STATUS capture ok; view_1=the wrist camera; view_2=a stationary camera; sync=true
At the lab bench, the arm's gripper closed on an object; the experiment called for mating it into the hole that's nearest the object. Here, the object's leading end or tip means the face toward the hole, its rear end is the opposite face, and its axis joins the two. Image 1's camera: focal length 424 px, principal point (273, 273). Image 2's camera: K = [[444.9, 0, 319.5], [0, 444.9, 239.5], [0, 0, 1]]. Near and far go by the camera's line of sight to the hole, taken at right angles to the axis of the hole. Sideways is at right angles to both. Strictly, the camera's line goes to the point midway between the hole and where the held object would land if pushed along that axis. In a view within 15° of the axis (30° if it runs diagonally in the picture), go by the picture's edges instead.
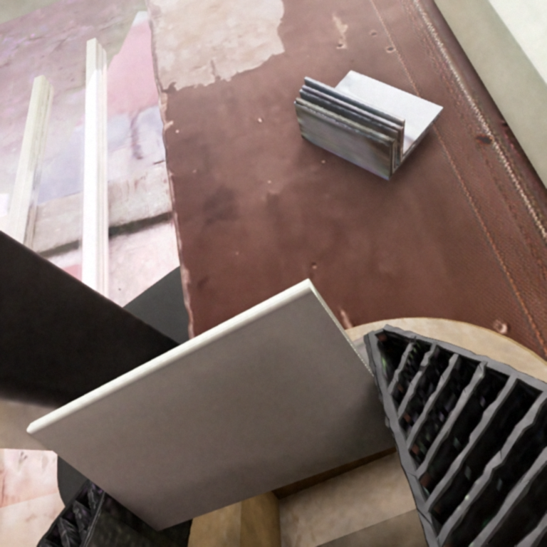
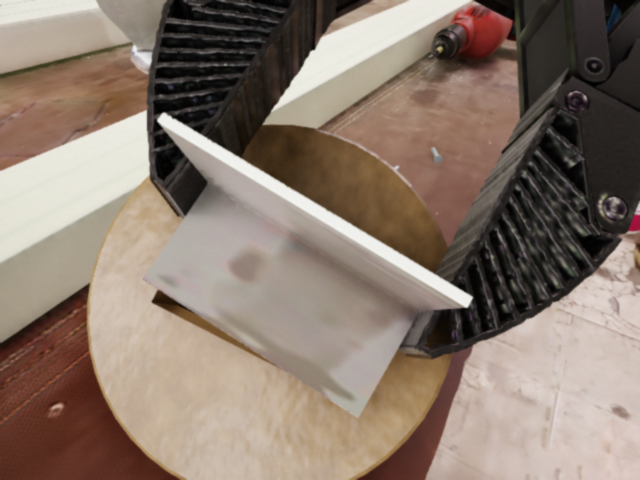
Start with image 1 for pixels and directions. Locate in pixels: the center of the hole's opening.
(346, 466)
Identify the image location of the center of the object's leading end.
(276, 428)
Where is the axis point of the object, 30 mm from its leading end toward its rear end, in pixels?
(190, 334)
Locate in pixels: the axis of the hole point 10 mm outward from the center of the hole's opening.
(328, 441)
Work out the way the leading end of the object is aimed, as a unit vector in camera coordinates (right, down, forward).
[0.54, 0.74, 0.40]
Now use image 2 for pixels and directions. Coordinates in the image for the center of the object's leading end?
(282, 292)
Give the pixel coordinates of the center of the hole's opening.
(267, 298)
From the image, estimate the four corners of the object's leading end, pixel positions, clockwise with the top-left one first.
(214, 178), (421, 304), (357, 416), (145, 280)
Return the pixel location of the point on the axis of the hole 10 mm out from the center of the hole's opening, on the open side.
(261, 295)
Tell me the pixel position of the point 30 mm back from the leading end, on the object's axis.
(267, 281)
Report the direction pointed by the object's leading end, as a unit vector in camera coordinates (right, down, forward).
[0.00, 0.17, 0.98]
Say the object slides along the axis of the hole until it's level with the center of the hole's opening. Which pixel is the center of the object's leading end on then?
(294, 298)
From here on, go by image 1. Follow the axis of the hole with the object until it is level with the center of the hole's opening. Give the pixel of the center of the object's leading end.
(323, 488)
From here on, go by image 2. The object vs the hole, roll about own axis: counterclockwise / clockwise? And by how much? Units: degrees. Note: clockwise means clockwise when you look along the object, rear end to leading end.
clockwise, 6°
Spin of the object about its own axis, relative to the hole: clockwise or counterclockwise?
clockwise
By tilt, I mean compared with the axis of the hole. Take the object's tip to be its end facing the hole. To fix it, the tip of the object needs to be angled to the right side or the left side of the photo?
It needs to be angled to the right side.
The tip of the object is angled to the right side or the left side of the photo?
It is angled to the left side.
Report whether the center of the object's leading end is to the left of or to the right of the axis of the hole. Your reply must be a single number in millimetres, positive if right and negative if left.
8
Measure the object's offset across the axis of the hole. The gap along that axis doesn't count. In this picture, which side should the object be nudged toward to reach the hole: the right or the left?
It should be nudged toward the left.
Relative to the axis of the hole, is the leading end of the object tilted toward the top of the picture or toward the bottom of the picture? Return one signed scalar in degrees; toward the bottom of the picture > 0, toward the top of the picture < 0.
-1
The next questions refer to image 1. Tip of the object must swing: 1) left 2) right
1
